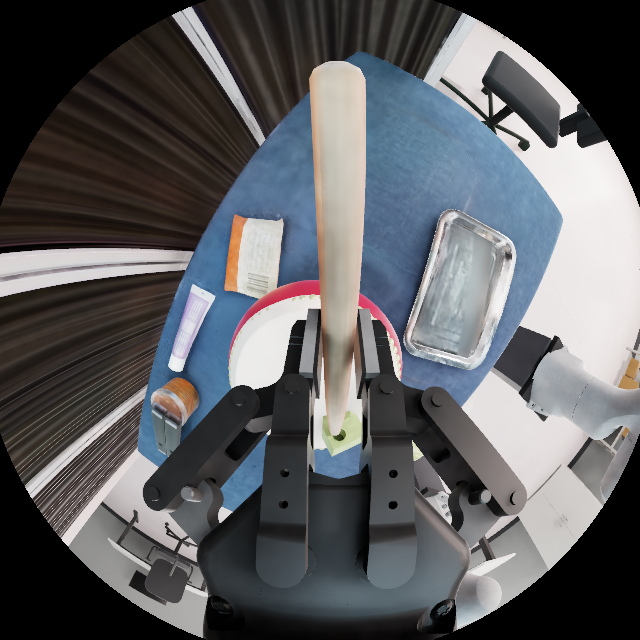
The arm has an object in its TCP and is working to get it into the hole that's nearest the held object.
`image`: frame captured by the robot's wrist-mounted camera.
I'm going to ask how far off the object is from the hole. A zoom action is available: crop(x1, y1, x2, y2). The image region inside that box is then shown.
crop(280, 390, 380, 490)
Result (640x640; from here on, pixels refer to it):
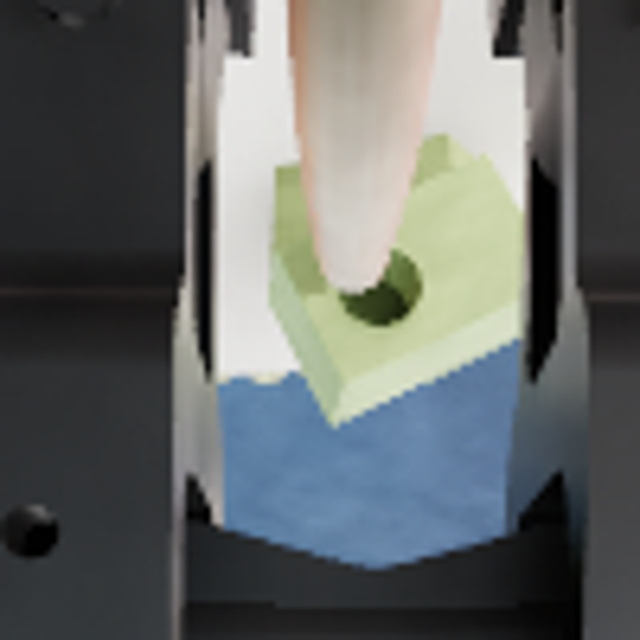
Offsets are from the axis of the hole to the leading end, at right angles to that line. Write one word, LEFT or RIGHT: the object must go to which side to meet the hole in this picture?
RIGHT
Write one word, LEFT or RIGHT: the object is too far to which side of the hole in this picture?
LEFT
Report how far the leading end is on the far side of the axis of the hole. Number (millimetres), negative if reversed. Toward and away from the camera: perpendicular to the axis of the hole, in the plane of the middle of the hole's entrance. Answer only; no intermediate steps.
+1
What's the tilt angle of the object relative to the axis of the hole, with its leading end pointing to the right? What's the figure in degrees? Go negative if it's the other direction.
+4
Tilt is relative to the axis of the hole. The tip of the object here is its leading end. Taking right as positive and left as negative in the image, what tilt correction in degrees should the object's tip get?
-4°
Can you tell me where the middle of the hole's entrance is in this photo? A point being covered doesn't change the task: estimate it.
(379, 286)
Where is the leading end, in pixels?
(352, 264)
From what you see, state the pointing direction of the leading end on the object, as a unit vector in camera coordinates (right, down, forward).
[0.04, 0.73, 0.68]
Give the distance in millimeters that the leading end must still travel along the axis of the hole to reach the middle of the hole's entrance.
Hard to tell from this far: probably 0 to 9 mm. A closer look would settle it.
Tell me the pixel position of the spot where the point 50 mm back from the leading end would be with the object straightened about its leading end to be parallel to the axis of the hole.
(382, 140)
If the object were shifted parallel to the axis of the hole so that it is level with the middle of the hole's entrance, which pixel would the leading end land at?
(350, 270)
